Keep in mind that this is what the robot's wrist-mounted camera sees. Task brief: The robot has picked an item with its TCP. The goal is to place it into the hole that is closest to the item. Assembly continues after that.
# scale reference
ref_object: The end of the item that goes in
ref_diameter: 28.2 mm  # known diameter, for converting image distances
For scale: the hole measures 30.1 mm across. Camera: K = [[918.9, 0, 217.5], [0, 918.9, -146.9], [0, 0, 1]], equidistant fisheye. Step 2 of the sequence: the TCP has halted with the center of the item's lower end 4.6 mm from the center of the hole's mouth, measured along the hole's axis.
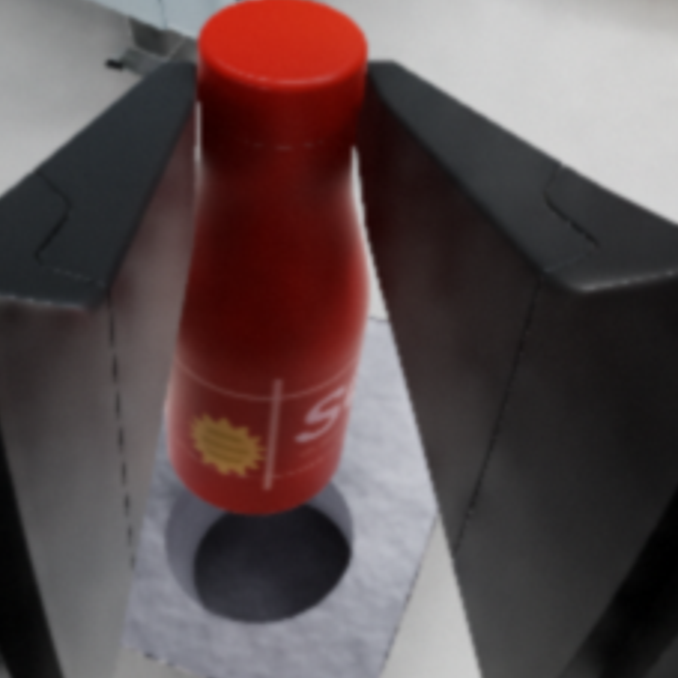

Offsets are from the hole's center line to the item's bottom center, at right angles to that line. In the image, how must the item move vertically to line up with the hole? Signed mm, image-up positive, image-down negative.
-15 mm

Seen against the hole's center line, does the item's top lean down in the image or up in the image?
up

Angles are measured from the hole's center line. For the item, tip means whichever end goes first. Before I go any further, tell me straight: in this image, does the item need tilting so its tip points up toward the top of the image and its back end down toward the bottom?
Yes

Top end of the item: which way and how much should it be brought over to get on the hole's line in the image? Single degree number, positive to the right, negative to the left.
-7°

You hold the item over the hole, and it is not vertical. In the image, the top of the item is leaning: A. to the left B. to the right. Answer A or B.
B

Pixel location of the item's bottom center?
(254, 449)

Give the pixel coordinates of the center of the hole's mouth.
(258, 537)

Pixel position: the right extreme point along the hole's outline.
(354, 531)

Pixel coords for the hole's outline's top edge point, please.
(256, 454)

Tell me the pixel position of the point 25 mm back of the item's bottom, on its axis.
(261, 359)

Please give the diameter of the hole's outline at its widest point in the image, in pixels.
189

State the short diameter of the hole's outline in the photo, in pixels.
168

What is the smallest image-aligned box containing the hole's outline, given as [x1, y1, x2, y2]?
[165, 454, 354, 623]

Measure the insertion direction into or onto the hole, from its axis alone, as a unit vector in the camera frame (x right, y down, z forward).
[0.12, 0.81, 0.58]

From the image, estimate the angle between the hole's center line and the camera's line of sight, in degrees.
12

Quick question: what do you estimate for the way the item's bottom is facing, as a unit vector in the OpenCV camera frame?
[-0.02, 0.94, 0.34]

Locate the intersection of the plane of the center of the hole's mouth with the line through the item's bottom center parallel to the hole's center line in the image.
(256, 456)

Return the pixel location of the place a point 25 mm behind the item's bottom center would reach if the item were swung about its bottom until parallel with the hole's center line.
(239, 399)

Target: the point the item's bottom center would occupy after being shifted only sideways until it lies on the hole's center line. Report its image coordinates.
(256, 532)

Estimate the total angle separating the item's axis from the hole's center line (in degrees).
17
